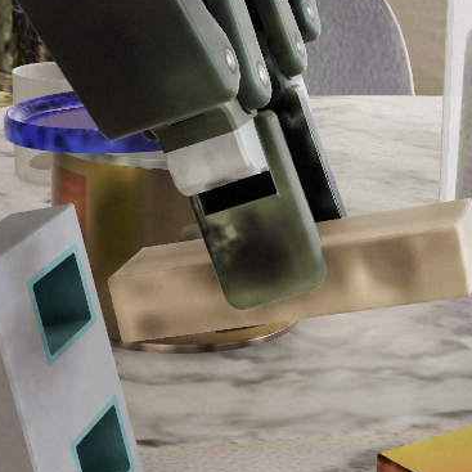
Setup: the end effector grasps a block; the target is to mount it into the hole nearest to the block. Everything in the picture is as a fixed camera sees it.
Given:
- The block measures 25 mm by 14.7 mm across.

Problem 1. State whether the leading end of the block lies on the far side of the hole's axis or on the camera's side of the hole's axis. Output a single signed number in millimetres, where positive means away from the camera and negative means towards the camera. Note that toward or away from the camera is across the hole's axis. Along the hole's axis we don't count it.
-3.0
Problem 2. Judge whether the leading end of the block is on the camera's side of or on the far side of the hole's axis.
Camera's side
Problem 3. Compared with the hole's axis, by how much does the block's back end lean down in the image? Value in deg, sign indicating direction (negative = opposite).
1.0
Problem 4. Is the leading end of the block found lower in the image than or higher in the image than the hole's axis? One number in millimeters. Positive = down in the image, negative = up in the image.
0.6
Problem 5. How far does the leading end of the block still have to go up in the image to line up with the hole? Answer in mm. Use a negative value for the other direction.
0.6
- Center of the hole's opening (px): (63, 302)
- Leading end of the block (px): (131, 294)
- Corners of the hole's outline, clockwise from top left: (31, 285), (74, 251), (91, 318), (51, 356)
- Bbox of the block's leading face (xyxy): [105, 247, 156, 344]
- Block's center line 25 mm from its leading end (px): (239, 278)
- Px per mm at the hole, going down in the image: 4.5
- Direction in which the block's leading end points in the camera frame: [-0.94, 0.14, 0.31]
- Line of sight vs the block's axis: 69.0°
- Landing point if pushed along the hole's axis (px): (58, 306)
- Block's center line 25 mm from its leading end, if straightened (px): (239, 276)
